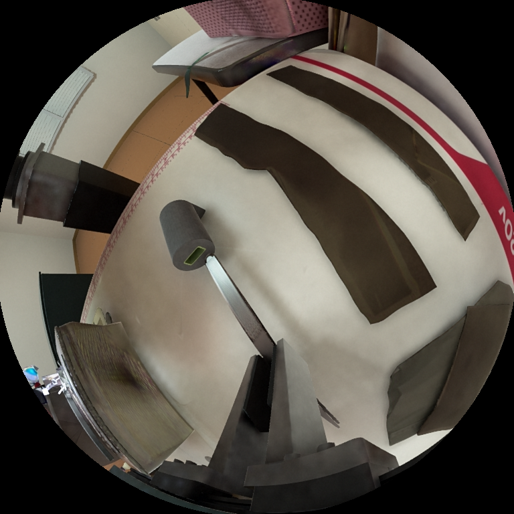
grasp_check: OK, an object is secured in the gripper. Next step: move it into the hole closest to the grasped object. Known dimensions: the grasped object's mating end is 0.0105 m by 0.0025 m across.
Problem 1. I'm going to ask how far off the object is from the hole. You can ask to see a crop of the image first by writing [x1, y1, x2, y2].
[160, 230, 260, 330]
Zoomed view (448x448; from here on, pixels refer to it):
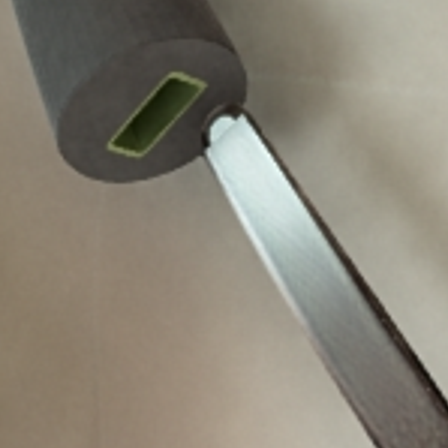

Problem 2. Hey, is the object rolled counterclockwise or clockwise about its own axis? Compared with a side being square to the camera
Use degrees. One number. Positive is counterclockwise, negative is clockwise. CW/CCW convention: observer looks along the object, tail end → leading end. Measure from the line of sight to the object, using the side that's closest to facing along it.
24.9

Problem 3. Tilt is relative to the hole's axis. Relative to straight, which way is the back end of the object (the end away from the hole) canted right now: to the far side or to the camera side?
Far side

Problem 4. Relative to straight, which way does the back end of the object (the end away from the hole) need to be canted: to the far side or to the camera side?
Camera side

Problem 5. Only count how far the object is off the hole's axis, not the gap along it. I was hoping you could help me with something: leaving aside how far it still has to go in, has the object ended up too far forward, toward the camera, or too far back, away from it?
back

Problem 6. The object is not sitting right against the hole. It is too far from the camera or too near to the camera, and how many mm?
Too far from the camera, by 3 mm.

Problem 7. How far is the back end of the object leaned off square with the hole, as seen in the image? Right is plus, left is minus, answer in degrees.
3.6°
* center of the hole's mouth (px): [155, 116]
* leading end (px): [212, 110]
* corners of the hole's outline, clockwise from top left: [170, 75], [202, 87], [142, 153], [109, 144]
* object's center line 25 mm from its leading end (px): [299, 249]
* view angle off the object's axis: 61.9°
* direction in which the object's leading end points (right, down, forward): [-0.57, -0.76, 0.32]
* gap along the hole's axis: 0.1 cm
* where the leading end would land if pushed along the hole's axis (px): [209, 104]
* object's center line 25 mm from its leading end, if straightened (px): [285, 245]
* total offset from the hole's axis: 0.9 cm
